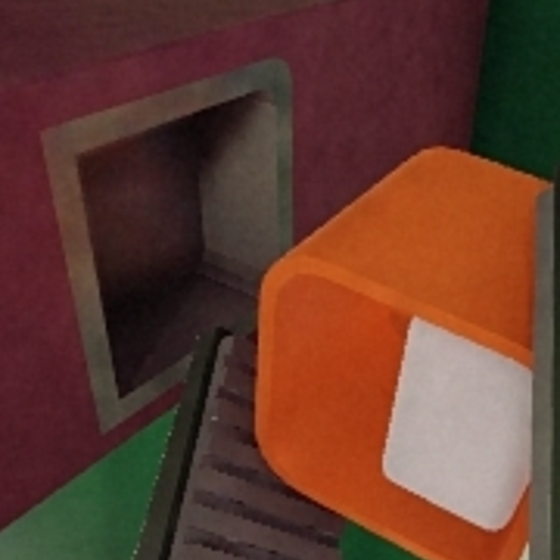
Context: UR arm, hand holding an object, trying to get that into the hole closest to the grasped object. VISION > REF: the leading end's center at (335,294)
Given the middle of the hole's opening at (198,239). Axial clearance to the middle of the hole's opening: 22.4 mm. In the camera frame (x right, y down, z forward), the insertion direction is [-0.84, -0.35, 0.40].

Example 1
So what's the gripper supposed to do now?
Swing the object's back end 7 degrees toward the camera, pivoting on its leading end. Then push it straight in.

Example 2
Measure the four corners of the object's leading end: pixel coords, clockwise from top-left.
(261,258), (411,145), (382,317), (253,452)

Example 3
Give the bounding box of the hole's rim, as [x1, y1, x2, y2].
[74, 83, 279, 400]

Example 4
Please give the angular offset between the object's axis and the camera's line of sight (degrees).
69 degrees

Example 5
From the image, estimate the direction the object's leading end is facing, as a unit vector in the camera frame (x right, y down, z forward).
[-0.87, -0.39, 0.28]

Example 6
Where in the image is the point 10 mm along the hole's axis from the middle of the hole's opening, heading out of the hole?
(256,262)

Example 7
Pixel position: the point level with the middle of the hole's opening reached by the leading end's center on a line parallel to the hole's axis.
(197,239)
